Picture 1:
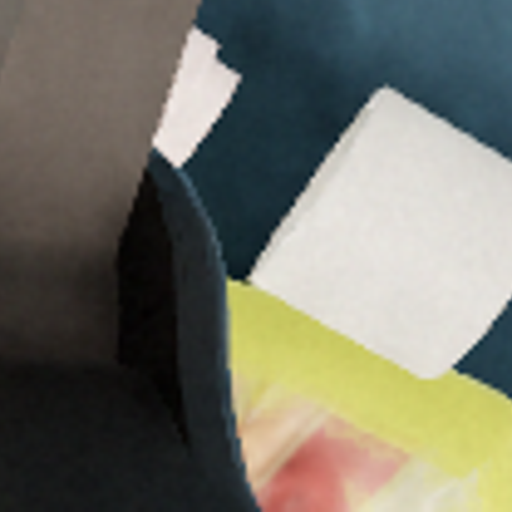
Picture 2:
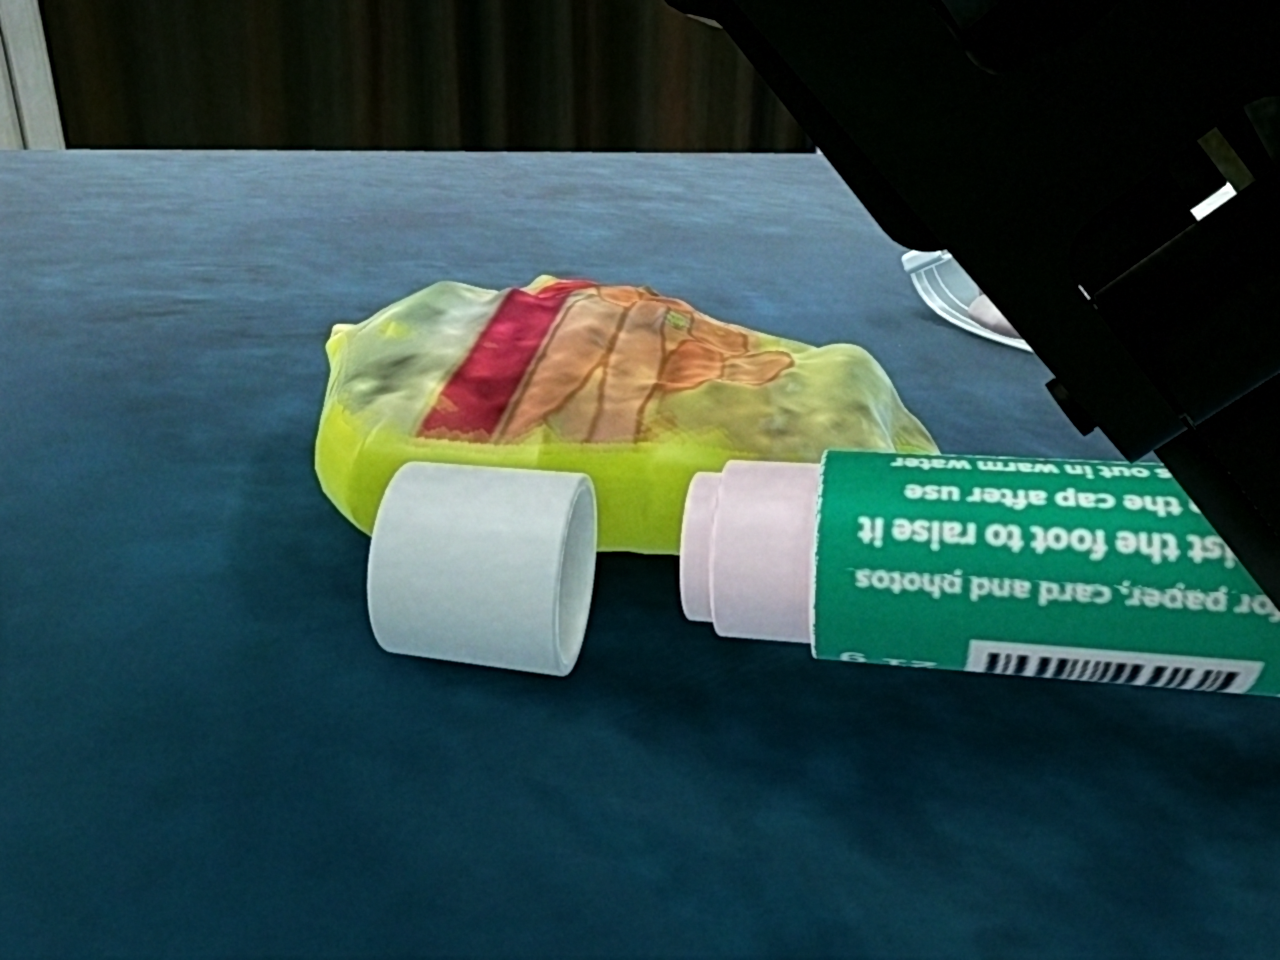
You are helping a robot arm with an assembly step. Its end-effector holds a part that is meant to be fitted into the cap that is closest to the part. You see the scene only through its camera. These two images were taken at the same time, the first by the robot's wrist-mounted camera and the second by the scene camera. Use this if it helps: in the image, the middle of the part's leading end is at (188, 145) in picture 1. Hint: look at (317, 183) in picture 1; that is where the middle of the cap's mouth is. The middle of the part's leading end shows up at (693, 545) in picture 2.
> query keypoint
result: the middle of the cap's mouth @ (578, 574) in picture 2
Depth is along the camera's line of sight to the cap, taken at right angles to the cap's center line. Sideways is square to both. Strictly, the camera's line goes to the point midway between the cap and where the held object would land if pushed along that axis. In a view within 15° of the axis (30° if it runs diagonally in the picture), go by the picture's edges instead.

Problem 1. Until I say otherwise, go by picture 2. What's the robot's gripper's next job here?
Tilt the part's back end 2° down in the image and 5° away from the camera, pivoting on its leading end. Shift the part 5.2 mm down in the image and 0.8 mm away from the camera. Then push it straight in.
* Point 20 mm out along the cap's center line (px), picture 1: (171, 92)
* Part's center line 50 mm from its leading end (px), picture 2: (1108, 571)
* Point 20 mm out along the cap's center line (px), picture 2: (731, 590)
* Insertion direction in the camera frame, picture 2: [-0.99, -0.09, 0.13]
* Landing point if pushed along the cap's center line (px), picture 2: (581, 534)
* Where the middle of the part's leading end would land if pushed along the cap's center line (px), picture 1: (298, 214)

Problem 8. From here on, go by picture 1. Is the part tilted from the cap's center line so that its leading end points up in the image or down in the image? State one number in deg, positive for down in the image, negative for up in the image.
1
